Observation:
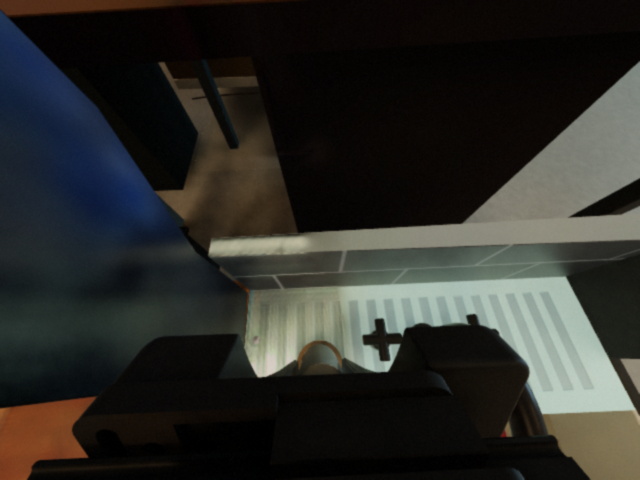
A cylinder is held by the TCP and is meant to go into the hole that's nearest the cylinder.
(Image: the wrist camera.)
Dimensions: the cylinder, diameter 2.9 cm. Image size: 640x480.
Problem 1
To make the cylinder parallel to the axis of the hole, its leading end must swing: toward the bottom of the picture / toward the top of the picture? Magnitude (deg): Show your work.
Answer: Leading end at x=319, y=362
30 mm back along its center line: x=320, y=370
If it were straight, that would be at x=319, y=364
The difference has a component of 5.9 px toward the bottom of the picture
At about 1.57 px/mm, that's 5.9 / 1.57 = 3.8 mm
Its tail end leans asin(3.8 / 30) = 7° that way, so its leading end points toward the top of the picture
=> down, 7°
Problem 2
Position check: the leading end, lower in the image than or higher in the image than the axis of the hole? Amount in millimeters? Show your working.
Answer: Leading end at x=319, y=362, hole at x=319, y=365
Gap along the axis ≈ 5.2 mm
Pushed straight in, it lands at x=319, y=362
Its miss has a component of 3.3 px toward the top of the picture
Scale that way ≈ 1.31 px/mm
Offset = 3.3 / 1.31 = 2.5 mm
=> higher, 2.5 mm
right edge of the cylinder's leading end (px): x=336, y=362
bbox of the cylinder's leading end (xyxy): [302, 344, 336, 382]
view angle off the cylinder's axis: 10°
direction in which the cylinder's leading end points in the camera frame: [-0.01, 0.32, 0.95]
